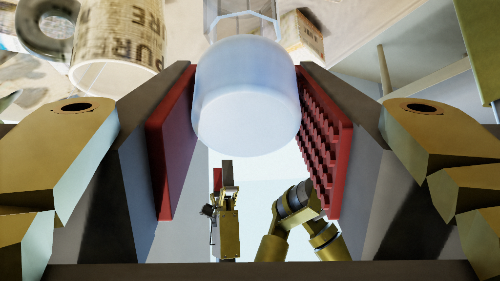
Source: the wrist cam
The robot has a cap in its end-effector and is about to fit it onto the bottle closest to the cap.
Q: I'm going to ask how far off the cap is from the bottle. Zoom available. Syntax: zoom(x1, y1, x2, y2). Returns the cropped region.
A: zoom(120, 0, 370, 250)
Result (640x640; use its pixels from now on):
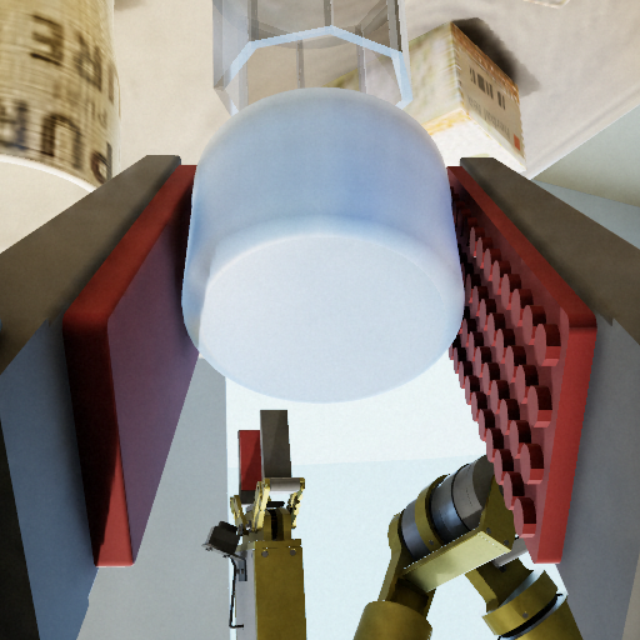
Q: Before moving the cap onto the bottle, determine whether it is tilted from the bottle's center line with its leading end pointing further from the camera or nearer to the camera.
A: further
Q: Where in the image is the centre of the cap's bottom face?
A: (321, 195)
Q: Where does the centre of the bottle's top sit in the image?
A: (315, 94)
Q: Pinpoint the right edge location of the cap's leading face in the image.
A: (447, 191)
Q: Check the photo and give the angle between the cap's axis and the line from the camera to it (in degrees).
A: 39
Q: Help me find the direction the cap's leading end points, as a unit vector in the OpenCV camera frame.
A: [-0.02, -0.77, 0.64]
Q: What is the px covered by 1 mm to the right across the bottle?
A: 7.5
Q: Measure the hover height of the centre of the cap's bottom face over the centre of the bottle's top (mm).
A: 15.2
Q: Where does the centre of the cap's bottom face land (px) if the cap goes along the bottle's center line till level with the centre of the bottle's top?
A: (316, 92)
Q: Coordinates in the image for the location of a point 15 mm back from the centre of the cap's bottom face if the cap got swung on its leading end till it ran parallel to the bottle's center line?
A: (326, 306)
